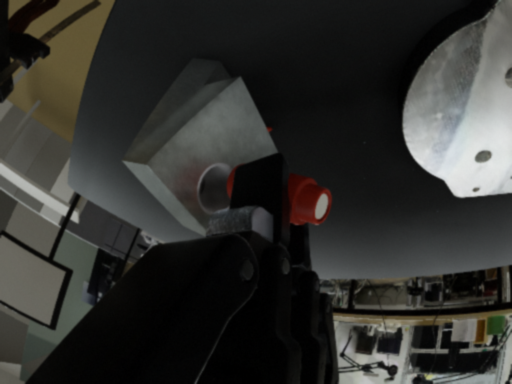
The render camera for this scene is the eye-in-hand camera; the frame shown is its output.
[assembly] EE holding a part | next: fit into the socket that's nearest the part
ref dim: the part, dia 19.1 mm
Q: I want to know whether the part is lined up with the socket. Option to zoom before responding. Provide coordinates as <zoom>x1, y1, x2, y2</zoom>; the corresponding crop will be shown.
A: <zoom>130, 90, 360, 320</zoom>
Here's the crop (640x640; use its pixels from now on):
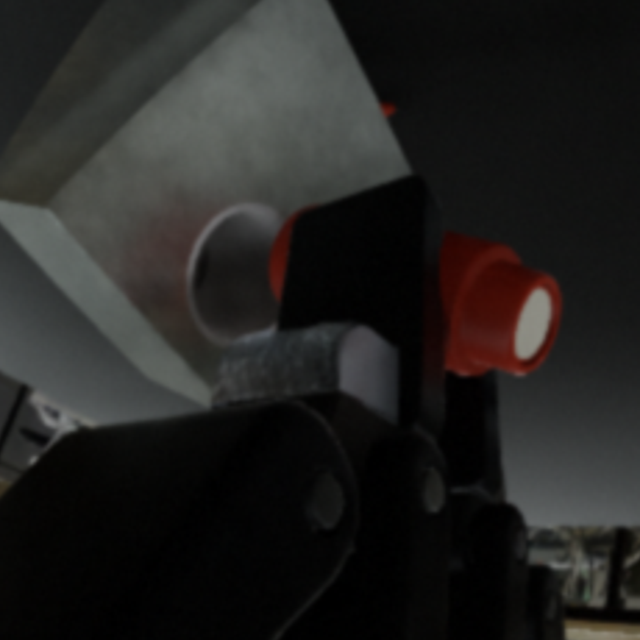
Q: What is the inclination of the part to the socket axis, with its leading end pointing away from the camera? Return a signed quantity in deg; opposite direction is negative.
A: 2
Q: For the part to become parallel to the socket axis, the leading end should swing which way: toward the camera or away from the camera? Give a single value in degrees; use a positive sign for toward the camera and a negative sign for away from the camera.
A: 2
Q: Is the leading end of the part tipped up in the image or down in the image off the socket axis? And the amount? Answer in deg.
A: Up, 4°
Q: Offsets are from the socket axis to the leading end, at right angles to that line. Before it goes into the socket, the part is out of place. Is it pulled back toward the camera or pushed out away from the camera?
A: Pushed out
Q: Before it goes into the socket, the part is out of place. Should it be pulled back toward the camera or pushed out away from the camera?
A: Pulled back
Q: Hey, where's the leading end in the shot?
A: (311, 259)
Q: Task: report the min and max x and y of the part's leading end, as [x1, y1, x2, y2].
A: [267, 203, 350, 313]
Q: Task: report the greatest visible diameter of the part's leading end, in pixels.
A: 112 px
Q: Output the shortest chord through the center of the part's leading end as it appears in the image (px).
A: 80 px
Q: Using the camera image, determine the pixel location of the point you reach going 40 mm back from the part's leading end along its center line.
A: (512, 317)
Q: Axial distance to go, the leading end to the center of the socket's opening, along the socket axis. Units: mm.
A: 9 mm
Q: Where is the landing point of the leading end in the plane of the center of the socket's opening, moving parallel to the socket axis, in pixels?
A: (277, 252)
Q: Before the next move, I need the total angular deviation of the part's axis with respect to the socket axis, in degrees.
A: 4°
